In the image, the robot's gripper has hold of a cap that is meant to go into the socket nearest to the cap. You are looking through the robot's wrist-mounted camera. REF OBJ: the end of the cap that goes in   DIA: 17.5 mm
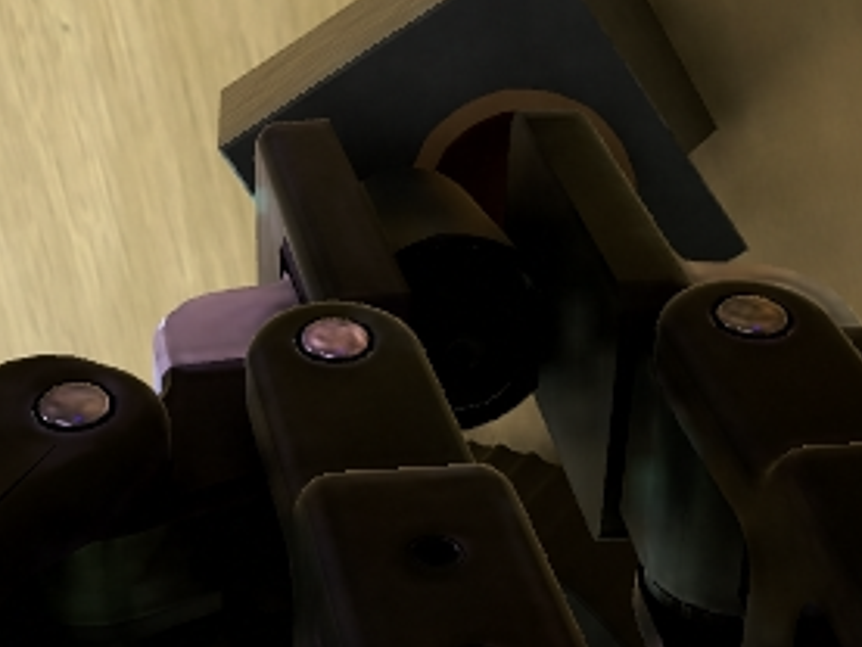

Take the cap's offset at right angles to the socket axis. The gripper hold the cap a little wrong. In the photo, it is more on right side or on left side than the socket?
Left side
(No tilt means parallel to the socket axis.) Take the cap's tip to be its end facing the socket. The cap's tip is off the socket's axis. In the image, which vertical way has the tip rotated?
Up
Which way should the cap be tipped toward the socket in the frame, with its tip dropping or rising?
dropping
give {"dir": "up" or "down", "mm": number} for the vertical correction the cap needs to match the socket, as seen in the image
{"dir": "up", "mm": 3.4}
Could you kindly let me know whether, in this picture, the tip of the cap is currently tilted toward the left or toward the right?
The tip is tilted toward the left.
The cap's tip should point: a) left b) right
b
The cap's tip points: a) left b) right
a
